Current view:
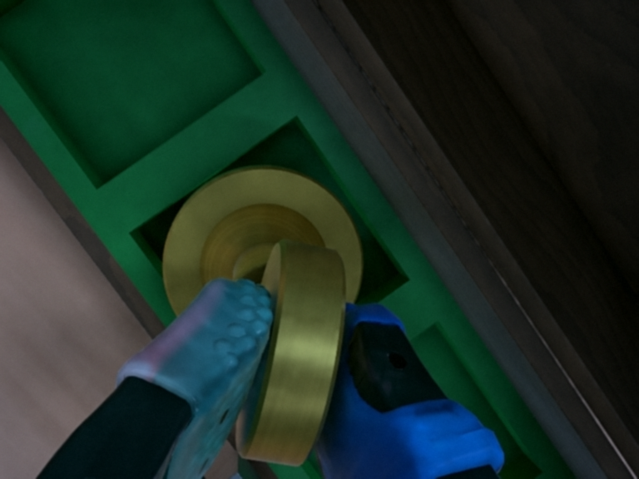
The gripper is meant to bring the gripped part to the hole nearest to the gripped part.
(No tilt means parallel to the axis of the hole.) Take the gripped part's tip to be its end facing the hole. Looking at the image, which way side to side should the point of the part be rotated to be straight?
Right
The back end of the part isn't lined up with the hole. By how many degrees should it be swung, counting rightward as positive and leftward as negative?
-2°
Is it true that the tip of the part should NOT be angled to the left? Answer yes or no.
yes
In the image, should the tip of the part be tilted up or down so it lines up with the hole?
down
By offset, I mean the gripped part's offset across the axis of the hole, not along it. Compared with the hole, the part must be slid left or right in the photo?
Right
